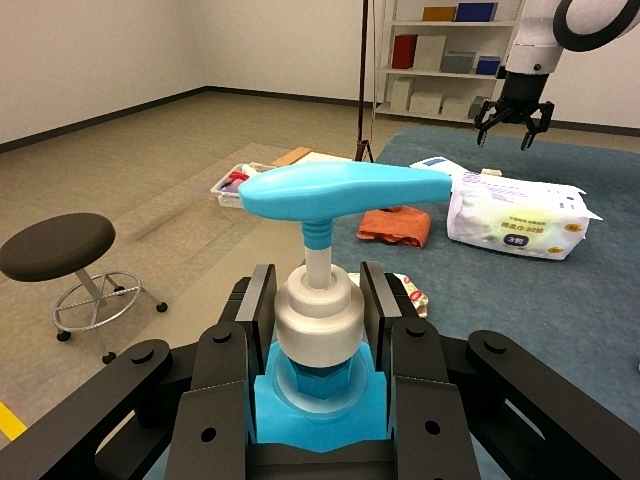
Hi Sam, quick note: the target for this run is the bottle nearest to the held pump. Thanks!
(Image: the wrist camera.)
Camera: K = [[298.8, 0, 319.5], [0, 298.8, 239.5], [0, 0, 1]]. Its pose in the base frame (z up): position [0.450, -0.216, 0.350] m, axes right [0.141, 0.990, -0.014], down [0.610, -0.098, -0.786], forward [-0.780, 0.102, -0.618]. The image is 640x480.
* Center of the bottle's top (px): (319, 347)
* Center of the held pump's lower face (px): (319, 330)
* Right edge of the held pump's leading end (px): (362, 329)
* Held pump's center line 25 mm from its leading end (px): (318, 283)
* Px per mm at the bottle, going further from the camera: 2.1
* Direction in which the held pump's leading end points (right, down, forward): [0.02, 0.86, 0.51]
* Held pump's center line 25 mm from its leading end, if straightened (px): (319, 289)
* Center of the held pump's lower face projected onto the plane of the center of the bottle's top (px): (320, 342)

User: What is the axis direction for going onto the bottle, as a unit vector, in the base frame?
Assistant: [0.00, 0.00, -1.00]

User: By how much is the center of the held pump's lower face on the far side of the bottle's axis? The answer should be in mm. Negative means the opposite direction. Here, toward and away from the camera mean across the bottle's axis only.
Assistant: 2.3

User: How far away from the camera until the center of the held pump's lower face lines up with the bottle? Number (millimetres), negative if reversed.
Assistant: -2.3

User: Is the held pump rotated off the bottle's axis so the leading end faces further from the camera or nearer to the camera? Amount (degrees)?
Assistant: Nearer, 7.3 degrees

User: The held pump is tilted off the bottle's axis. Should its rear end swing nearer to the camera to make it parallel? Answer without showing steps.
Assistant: Yes

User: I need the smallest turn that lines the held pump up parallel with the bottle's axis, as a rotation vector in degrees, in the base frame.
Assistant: [1, 7, 0]
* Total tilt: 7.3 degrees
